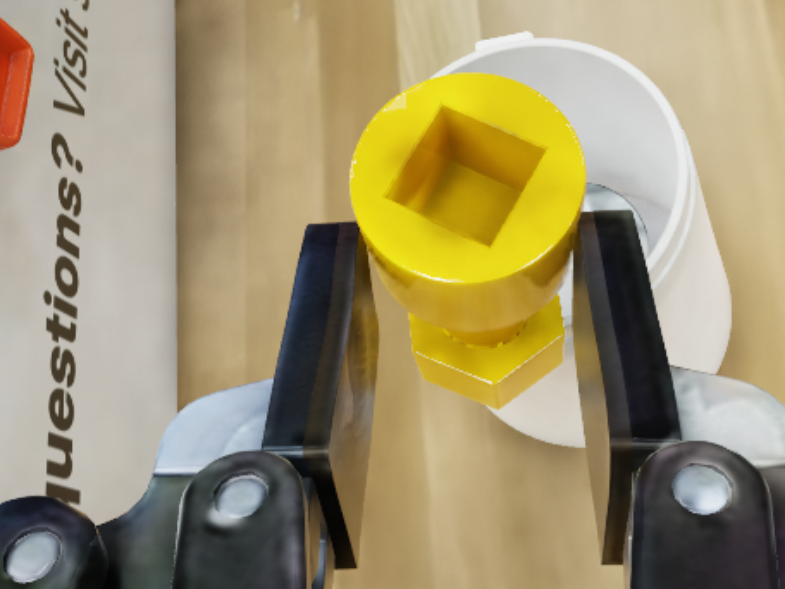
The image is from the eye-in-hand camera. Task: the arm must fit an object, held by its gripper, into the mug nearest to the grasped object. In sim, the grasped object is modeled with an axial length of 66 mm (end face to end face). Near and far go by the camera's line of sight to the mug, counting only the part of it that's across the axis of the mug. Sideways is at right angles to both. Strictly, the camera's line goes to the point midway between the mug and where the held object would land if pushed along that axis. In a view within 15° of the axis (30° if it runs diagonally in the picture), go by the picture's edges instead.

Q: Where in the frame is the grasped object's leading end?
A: (487, 333)
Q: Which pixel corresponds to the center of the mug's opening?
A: (518, 179)
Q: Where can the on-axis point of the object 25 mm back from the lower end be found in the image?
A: (481, 287)
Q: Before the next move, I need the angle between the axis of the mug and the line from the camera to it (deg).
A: 29
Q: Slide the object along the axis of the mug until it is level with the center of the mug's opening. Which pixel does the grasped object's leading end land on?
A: (492, 339)
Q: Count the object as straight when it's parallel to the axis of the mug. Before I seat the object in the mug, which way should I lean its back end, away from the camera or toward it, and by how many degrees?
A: Away from the camera, by 7 degrees.
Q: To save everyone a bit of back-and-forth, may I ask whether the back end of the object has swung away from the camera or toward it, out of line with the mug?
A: Toward
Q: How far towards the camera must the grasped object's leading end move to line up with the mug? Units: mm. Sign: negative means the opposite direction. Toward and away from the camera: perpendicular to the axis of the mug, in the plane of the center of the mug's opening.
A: -26
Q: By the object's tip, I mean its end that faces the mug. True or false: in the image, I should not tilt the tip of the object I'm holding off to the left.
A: True
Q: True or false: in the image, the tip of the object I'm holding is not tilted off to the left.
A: False
